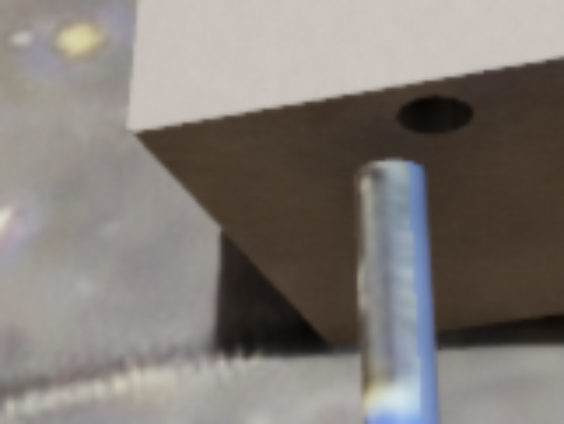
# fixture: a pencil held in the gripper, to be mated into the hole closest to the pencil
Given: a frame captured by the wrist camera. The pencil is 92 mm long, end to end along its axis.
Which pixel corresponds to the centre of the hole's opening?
[435, 115]
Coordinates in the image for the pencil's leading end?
[390, 174]
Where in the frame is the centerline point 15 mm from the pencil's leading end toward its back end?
[395, 296]
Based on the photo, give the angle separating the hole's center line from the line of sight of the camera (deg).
60
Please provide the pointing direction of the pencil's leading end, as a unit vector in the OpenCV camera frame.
[-0.06, -0.86, 0.51]
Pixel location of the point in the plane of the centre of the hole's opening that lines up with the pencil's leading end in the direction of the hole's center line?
[388, 136]
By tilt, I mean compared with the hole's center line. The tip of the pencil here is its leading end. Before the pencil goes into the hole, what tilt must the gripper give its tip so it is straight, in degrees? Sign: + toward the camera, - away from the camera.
-3°
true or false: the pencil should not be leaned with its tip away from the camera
false
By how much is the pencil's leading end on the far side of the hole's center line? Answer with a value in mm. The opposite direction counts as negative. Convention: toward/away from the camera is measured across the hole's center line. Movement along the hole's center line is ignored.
5
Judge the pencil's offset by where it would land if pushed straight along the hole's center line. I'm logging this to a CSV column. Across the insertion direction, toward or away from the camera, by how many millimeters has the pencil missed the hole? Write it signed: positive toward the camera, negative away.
-5
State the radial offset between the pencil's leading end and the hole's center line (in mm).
7
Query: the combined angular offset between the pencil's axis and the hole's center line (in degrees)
3
